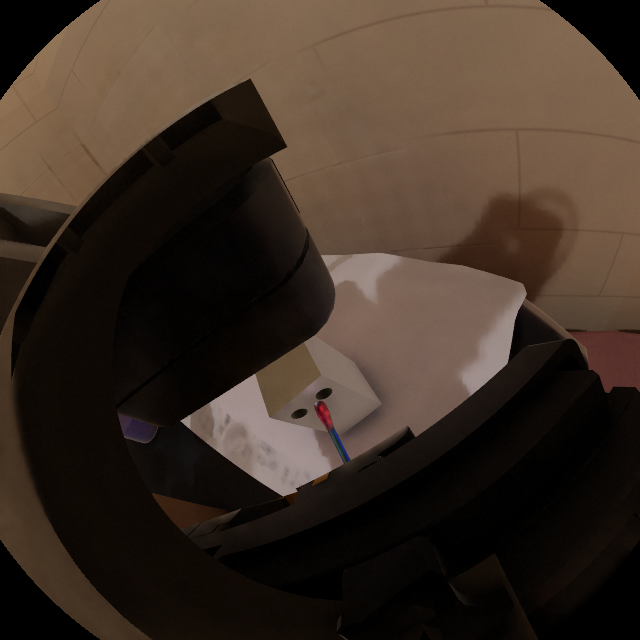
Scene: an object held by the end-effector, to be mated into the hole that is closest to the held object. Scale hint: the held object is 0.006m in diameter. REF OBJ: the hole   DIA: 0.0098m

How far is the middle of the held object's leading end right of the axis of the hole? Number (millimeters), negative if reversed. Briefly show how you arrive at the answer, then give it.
Leading end at [317, 401], hole at [324, 394]
Gap along the axis ≈ 4.2 mm
Pushed straight in, it lands at [314, 395]
Its miss has a component of 8.9 px left
Scale that way ≈ 1.92 px/mm
Offset = 8.9 / 1.92 = 4.6 mm
Answer: -4.6
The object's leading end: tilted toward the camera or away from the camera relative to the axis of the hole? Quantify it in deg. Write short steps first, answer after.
Leading end at [317, 401]
30 mm back along its center line: [342, 451]
If it were straight, that would be at [343, 452]
The difference has a component of 0.4 px toward the camera
At about 0.67 px/mm, that's 0.4 / 0.67 = 0.6 mm
Its tail end leans asin(0.6 / 30) = 1° that way, so its leading end points away from the camera
Answer: 1 degree away
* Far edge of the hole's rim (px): [326, 398]
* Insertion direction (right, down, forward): [-0.38, -0.59, 0.71]
